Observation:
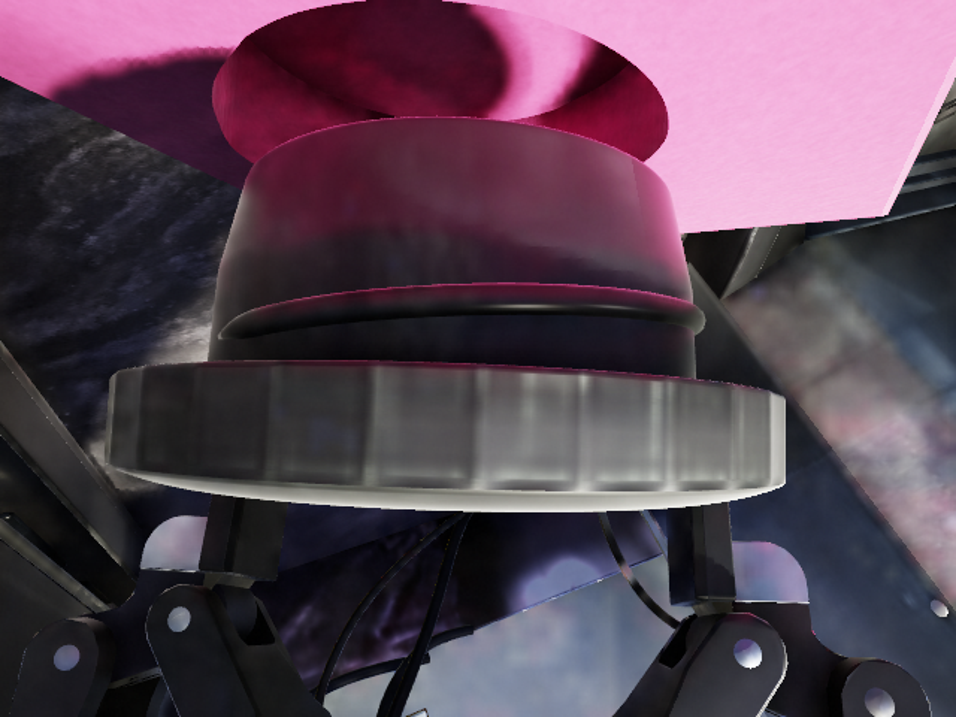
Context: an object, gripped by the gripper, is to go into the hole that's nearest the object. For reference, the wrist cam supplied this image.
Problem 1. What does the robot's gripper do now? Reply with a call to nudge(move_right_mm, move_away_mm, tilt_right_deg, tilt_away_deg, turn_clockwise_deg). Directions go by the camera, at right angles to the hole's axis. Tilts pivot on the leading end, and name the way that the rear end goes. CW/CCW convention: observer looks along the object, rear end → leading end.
nudge(-3.9, 5.6, 0, 1, 0)
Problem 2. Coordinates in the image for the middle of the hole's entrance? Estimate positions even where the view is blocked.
[439, 144]
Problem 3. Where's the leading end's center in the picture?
[460, 212]
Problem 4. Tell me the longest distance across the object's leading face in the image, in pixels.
429 px
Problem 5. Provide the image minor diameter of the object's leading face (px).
153 px
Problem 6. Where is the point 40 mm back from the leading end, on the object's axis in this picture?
[451, 469]
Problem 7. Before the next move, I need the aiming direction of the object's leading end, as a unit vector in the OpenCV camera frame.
[0.03, -0.99, 0.12]
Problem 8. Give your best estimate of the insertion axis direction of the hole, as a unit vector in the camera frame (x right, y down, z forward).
[0.04, -0.99, 0.11]
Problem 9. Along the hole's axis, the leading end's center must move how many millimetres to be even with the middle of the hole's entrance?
14 mm
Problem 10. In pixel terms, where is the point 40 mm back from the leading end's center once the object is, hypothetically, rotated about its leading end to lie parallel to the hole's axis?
[449, 469]
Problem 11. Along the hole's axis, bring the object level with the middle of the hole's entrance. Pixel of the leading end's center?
[464, 130]
